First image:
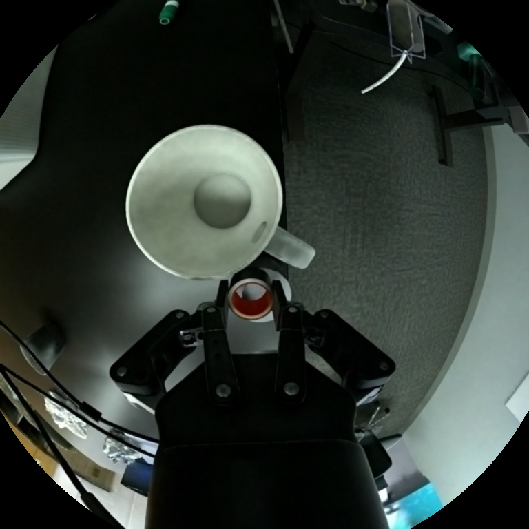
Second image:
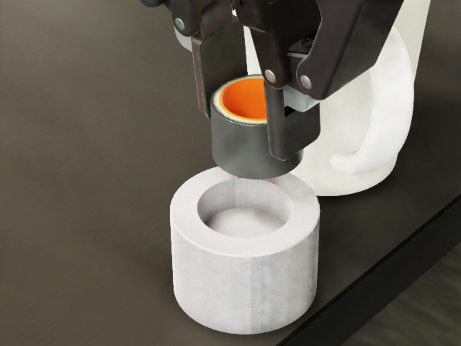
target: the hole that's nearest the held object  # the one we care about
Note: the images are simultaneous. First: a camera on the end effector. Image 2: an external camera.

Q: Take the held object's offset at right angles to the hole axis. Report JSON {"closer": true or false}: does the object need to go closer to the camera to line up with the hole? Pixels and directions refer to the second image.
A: {"closer": true}
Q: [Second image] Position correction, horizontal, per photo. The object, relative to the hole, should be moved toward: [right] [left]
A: Left
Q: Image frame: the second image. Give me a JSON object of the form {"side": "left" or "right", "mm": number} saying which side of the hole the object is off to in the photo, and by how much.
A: {"side": "right", "mm": 5.1}
